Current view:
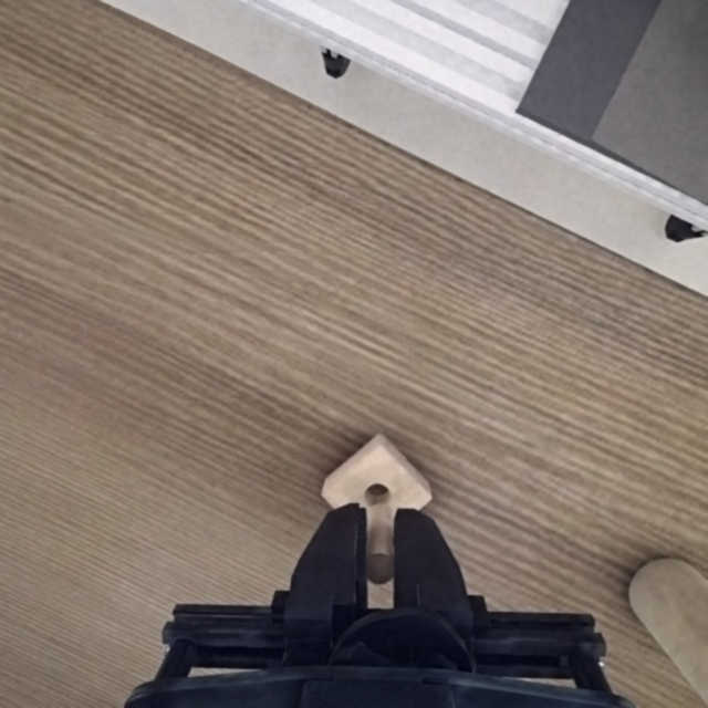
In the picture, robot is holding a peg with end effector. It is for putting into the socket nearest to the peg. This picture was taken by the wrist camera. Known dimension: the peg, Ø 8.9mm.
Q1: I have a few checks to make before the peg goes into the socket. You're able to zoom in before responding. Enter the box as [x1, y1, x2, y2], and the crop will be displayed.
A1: [320, 470, 450, 600]
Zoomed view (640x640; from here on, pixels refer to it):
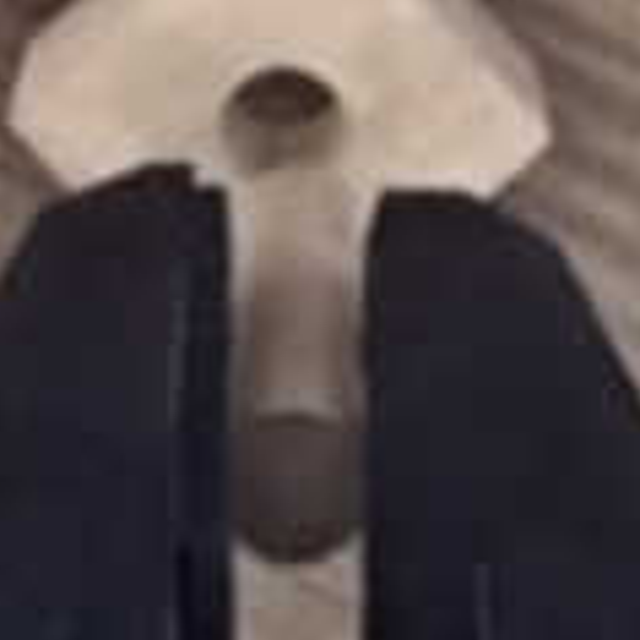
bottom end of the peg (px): (303, 221)
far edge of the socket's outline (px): (283, 195)
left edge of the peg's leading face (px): (241, 219)
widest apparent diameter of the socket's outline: 129 px
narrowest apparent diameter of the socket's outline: 124 px
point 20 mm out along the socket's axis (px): (281, 241)
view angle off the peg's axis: 18°
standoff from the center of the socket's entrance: 9 mm
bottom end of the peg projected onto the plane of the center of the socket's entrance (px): (303, 172)
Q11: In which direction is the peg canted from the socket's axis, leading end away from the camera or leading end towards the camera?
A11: away
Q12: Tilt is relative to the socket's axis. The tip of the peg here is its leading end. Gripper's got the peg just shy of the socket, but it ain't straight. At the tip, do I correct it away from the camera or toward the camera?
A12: Toward
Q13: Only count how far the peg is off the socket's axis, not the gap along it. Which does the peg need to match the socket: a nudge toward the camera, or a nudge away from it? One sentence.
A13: It needs a nudge toward the camera.
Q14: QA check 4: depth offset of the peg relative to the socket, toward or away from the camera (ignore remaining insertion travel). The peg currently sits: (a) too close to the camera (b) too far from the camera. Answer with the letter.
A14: b
